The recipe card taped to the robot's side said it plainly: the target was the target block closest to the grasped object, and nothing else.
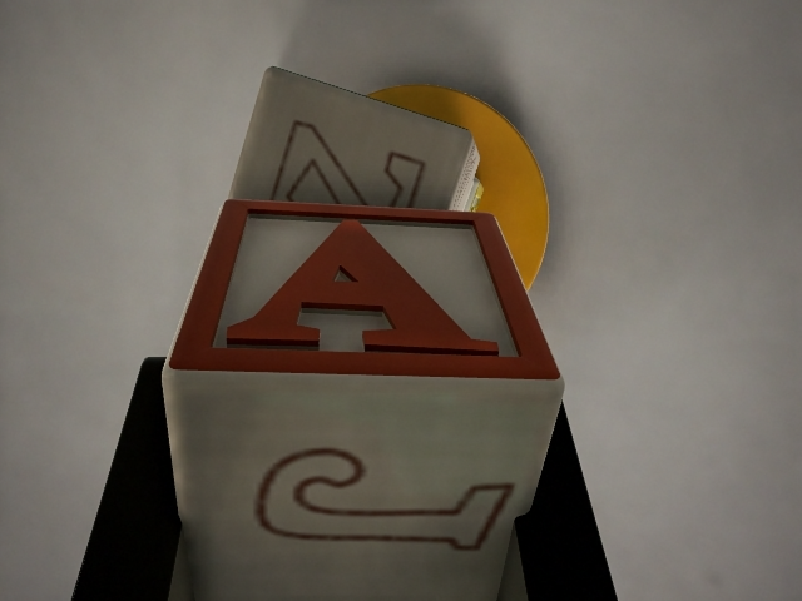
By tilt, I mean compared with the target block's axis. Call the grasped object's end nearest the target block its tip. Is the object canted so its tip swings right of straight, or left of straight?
Left
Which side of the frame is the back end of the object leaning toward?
Right
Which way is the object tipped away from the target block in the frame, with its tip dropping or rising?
rising
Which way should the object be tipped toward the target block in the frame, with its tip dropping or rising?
dropping
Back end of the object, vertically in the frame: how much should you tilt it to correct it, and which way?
26.7°, up
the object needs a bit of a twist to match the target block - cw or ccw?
cw
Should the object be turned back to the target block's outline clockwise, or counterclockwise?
clockwise
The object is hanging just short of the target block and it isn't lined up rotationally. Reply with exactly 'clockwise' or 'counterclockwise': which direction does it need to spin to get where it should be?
clockwise
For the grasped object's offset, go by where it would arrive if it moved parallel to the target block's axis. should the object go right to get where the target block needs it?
no
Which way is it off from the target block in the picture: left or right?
Right
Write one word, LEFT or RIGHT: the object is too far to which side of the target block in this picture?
RIGHT
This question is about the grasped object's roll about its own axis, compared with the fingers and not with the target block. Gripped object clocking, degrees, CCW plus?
-2.2°
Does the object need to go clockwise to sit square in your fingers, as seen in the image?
No
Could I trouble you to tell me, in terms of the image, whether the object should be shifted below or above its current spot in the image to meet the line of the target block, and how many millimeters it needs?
Above, 14 mm
